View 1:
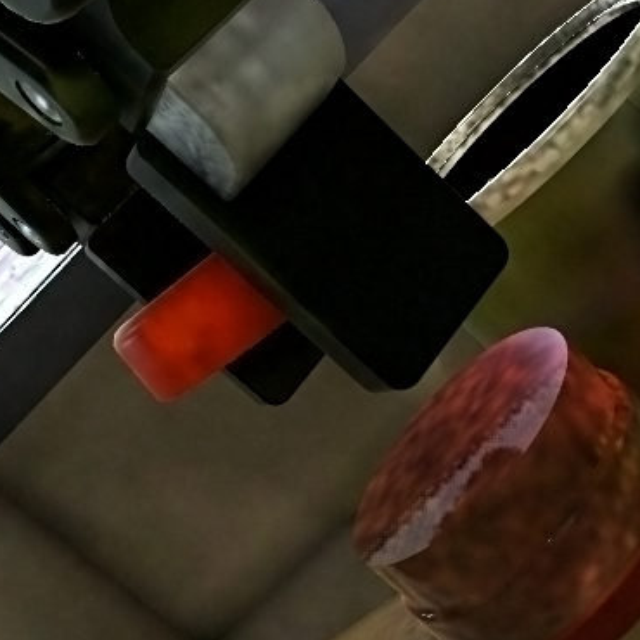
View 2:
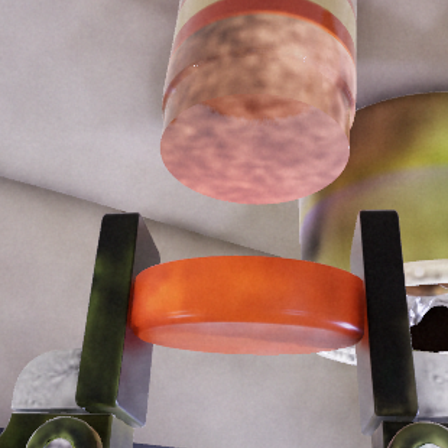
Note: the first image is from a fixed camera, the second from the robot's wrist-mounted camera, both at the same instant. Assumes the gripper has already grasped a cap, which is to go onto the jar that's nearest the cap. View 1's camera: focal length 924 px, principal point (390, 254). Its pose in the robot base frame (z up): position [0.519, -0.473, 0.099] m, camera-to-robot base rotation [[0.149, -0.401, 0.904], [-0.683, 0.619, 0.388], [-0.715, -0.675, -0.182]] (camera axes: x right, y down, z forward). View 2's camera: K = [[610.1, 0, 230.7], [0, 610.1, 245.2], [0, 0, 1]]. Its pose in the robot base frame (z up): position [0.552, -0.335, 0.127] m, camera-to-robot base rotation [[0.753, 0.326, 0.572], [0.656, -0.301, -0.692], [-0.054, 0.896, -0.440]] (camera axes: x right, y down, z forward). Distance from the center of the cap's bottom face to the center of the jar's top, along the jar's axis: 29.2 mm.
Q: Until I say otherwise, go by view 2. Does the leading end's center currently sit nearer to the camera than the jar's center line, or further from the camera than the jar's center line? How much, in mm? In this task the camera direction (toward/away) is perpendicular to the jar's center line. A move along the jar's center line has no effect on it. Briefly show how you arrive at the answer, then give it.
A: View 2: leading end at (249, 286), jar at (253, 156)
View 1: leading end at (296, 292), jar at (454, 439)
Let g be the gap along the axis, d the offset away from view 2's camera, and s the offset to the right in view 2
s ≈ 0.3 mm
In view 2 it looks 24.3 mm out along the axis: 0.82 g + 0.57 d = 24.3
In view 1 it looks -0.3 mm across the axis (down is positive): -0.98 d + 0.22 s = -0.3
Solving: g = 29.4 mm, d = 0.4 mm
Answer: 0.4 mm further

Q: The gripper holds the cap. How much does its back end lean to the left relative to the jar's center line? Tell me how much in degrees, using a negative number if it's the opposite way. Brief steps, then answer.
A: Leading end at (249, 286)
10 mm back along its center line: (247, 339)
If it were straight, that would be at (246, 337)
The difference has a component of 1.1 px to the right
At about 5.46 px/mm, that's 1.1 / 5.46 = 0.2 mm
Its back end leans asin(0.2 / 10) = 1° that way, so its leading end points to the left
Answer: -1

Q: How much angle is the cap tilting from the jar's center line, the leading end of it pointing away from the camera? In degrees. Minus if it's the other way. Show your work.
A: If it were straight, the cap would be seen about 68° from end-on
It's seen about 77° from end-on
Its back end leans 77 - 68 = 9° further from the camera, so its leading end points nearer to the camera
Answer: -9

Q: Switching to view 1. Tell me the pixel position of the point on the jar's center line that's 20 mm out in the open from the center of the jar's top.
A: (347, 341)

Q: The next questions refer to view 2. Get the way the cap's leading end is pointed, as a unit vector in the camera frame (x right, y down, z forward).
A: [0.03, -0.96, 0.29]

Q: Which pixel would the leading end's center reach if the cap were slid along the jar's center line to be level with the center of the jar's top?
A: (254, 157)

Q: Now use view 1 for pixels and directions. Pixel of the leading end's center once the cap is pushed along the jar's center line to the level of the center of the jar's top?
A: (455, 437)

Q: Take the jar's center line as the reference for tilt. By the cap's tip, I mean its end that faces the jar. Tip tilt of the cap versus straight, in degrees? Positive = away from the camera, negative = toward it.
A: -3°

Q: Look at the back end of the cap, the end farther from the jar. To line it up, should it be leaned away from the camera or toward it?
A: Toward it
